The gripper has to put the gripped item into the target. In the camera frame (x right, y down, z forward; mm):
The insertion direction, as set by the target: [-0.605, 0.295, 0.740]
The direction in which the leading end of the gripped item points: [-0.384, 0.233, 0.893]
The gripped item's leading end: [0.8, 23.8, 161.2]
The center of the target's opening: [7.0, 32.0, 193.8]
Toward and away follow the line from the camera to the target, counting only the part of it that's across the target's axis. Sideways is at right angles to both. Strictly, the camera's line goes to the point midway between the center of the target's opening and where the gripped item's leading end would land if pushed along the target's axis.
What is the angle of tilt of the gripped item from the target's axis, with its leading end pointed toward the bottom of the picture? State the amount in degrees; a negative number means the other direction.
-1
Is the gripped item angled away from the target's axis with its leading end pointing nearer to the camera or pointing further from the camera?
Further
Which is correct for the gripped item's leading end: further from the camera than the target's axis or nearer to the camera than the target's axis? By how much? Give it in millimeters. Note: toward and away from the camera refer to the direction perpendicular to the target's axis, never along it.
Nearer, 25.1 mm
